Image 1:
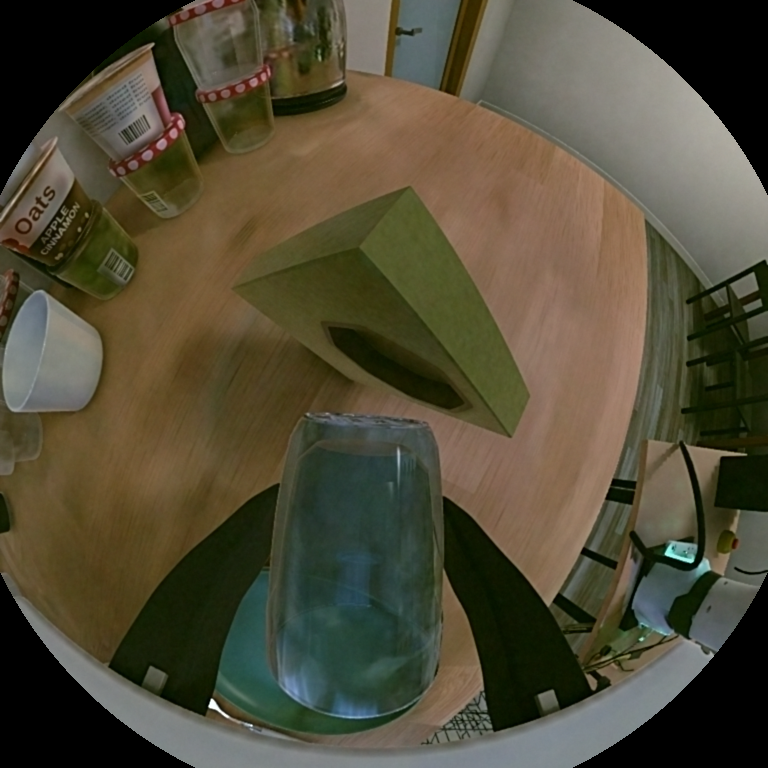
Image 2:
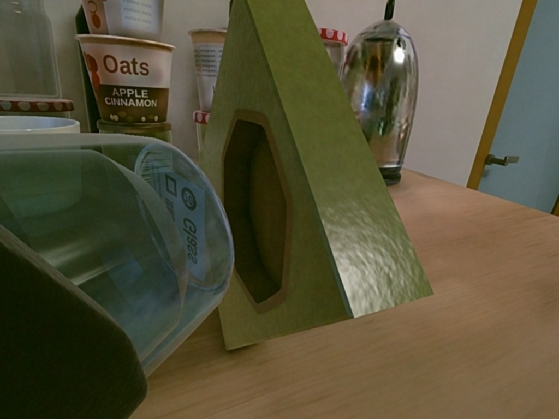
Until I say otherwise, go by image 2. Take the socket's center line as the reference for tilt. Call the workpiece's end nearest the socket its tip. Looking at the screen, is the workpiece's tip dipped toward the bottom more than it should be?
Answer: No
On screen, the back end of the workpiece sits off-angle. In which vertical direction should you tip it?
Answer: Up
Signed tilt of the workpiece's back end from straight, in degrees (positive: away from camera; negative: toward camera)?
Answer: -22°
